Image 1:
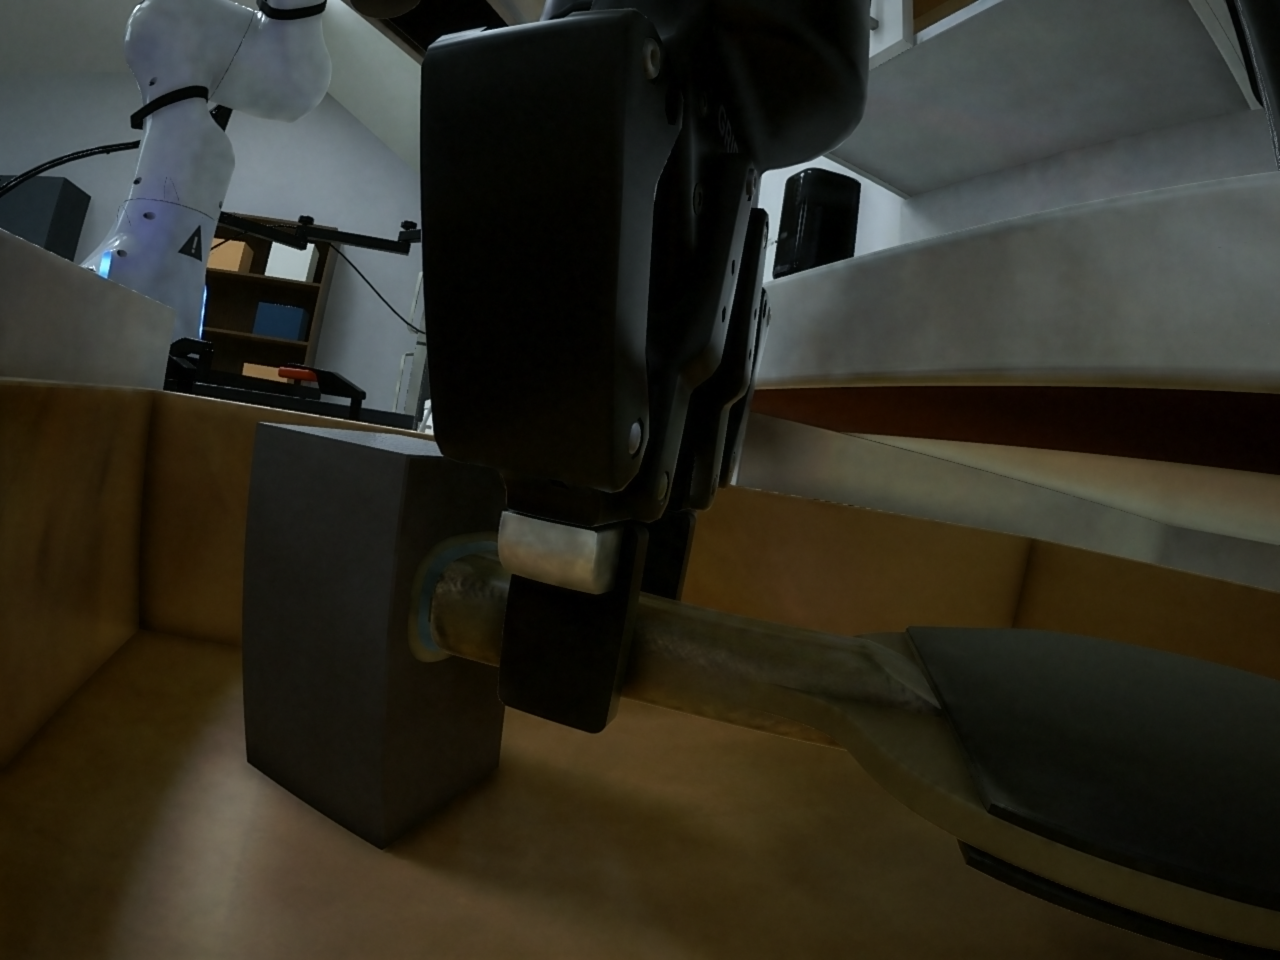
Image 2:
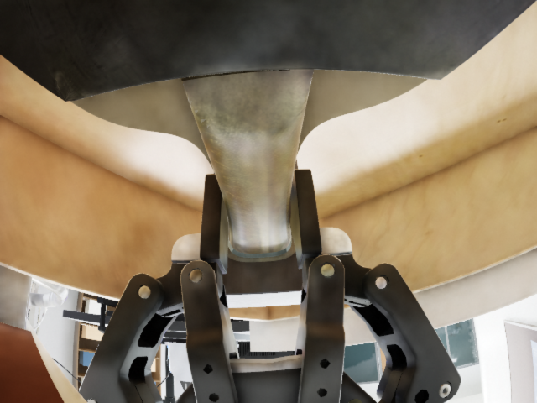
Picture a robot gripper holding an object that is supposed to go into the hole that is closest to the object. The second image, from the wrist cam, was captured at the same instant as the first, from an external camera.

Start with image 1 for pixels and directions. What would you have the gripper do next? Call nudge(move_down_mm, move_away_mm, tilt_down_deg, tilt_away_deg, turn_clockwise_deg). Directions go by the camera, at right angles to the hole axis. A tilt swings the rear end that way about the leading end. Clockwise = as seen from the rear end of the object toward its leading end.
nudge(-0.3, 0.1, 1, 0, 0)
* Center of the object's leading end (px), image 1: (469, 596)
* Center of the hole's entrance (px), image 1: (466, 594)
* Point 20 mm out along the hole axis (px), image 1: (543, 617)
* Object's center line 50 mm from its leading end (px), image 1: (681, 654)
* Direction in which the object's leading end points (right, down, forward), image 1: [-0.94, -0.17, 0.30]
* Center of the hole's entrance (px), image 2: (258, 236)
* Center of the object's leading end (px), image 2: (259, 235)
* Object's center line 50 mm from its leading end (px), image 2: (256, 182)
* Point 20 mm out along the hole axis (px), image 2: (258, 219)
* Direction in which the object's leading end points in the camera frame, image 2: [-0.01, 0.50, 0.87]
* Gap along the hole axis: 1 mm
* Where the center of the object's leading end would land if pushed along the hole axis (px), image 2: (259, 235)
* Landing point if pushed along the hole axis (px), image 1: (466, 595)
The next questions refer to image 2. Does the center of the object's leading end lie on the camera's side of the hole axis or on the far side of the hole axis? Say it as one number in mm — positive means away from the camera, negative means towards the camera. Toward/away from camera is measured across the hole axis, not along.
0
